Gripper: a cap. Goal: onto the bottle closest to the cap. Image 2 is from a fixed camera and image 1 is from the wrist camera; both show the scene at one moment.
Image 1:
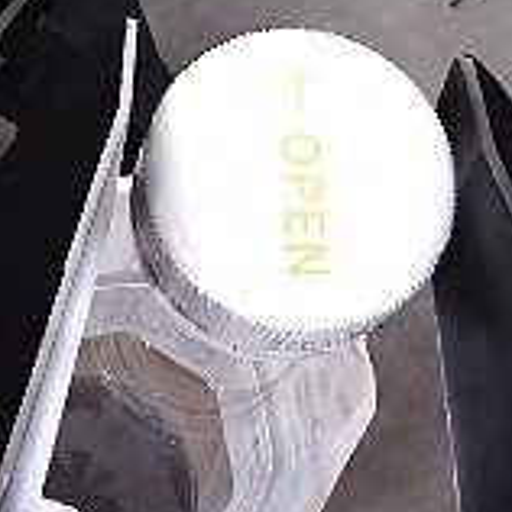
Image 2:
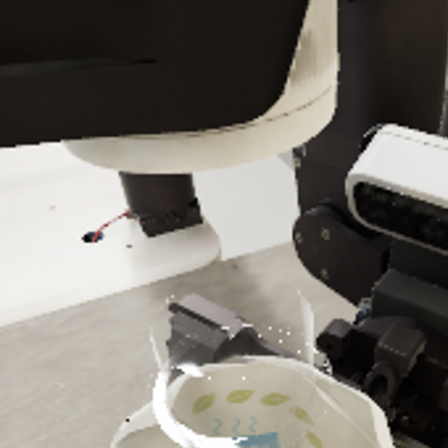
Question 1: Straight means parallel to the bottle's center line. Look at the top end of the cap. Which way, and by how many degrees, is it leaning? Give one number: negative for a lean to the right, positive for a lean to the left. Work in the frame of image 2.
+2°
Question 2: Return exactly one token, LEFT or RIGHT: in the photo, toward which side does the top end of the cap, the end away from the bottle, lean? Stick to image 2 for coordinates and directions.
LEFT
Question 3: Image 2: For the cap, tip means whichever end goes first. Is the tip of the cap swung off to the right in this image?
Yes.
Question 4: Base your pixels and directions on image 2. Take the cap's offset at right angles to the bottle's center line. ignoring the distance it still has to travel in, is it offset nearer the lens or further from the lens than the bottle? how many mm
further from the lens, 1 mm
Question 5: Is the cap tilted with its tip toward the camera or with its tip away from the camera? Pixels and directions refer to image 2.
It's tilted 3° with its tip toward the camera.
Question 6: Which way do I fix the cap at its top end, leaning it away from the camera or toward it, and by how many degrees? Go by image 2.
Toward the camera, 3°
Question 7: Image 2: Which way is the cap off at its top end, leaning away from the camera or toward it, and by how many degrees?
Away from the camera, 3°
